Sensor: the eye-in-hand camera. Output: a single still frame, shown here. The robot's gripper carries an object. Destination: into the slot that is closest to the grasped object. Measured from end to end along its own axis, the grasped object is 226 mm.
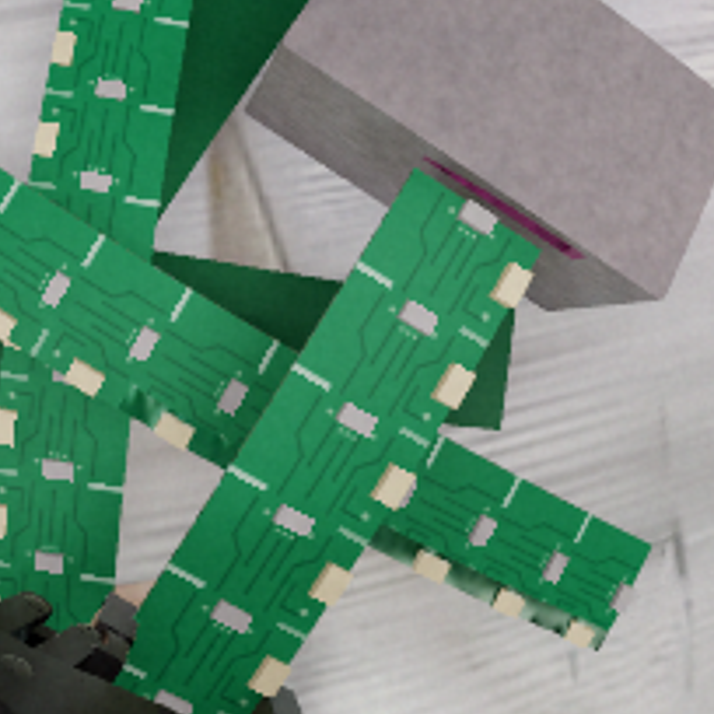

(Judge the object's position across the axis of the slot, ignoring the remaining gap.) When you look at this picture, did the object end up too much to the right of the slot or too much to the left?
left
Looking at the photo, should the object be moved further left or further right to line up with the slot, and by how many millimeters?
Further right, 4 mm
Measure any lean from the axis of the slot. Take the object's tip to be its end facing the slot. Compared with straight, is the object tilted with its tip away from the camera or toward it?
It's tilted with its tip toward the camera.
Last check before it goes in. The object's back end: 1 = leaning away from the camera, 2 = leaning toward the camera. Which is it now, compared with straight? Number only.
1
